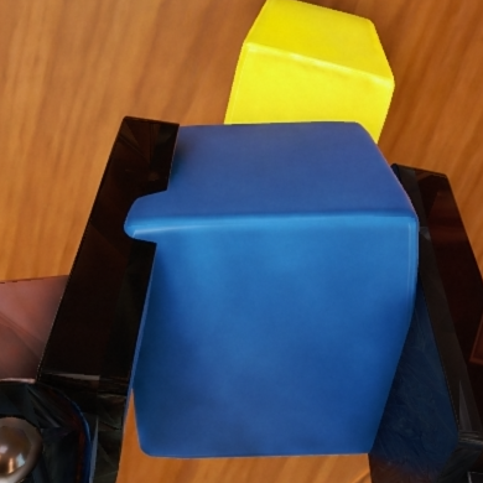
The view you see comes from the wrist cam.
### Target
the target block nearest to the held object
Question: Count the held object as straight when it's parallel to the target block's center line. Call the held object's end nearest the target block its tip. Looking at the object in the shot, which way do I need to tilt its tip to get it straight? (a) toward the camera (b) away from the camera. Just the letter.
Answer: a
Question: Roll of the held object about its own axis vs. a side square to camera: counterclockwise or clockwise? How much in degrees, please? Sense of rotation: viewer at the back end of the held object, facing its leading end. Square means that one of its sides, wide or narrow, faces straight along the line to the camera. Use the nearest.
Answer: clockwise, 4 degrees
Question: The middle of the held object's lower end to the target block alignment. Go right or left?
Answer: right
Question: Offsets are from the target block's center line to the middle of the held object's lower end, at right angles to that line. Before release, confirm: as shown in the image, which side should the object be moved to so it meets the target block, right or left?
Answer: Right
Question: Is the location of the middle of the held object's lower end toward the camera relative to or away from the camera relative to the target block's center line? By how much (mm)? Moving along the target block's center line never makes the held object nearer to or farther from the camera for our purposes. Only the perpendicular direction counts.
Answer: away, 4 mm
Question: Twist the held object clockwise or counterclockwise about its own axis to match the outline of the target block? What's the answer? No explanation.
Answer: clockwise
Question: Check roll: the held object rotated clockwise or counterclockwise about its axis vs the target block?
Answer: counterclockwise
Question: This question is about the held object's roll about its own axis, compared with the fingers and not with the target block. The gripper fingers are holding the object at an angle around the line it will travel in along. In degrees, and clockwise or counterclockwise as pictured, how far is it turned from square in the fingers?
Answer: 13 degrees, counterclockwise
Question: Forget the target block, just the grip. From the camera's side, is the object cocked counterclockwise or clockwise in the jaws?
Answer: counterclockwise
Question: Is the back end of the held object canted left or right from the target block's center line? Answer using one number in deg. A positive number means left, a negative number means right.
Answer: -7
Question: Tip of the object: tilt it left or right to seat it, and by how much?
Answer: Right by 7°
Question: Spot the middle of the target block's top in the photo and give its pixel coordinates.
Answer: (299, 134)
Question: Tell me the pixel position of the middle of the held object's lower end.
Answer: (260, 215)
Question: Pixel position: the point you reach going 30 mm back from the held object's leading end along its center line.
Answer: (270, 344)
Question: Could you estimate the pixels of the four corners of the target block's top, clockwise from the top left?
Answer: (242, 40), (399, 80), (353, 220), (209, 182)
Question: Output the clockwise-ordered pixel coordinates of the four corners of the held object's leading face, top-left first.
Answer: (153, 122), (364, 117), (356, 300), (165, 304)
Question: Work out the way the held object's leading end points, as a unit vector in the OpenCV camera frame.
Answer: [-0.01, -0.31, 0.95]
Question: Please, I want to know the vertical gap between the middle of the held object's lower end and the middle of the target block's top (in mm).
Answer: 27 mm
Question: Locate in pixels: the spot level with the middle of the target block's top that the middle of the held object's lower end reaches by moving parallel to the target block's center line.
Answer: (273, 147)
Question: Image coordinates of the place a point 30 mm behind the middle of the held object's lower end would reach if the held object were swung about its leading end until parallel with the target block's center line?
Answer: (233, 349)
